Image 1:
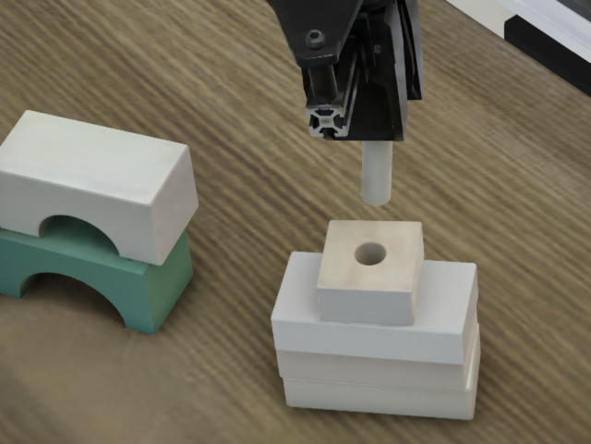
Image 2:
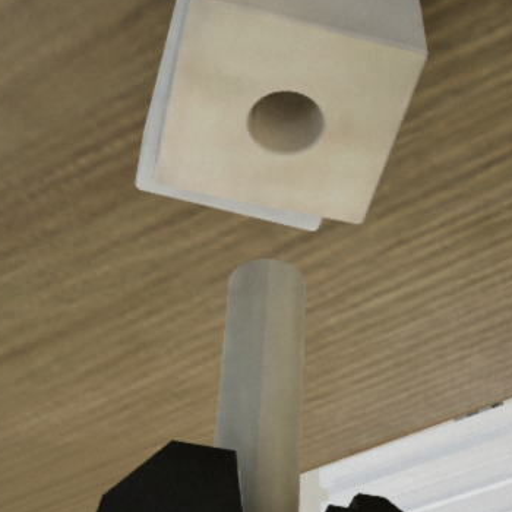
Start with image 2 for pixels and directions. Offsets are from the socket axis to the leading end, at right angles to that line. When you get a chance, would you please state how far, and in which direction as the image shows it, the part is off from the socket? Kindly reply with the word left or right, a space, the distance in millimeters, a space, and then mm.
left 1.9 mm
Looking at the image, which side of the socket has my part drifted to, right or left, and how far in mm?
Left, 1.9 mm
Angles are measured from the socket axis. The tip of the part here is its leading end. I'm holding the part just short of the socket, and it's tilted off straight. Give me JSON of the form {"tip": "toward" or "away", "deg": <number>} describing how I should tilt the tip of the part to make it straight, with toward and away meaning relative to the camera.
{"tip": "away", "deg": 5}
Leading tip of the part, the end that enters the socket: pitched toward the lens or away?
Toward the lens
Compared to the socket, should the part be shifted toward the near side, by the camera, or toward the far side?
Toward the near side, 3.4 mm.
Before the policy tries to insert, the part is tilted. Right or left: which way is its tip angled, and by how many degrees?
Right, 2 degrees
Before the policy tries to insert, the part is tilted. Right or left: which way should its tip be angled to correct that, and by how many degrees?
Left, 2 degrees
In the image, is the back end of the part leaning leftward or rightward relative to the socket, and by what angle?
Leftward, 2°
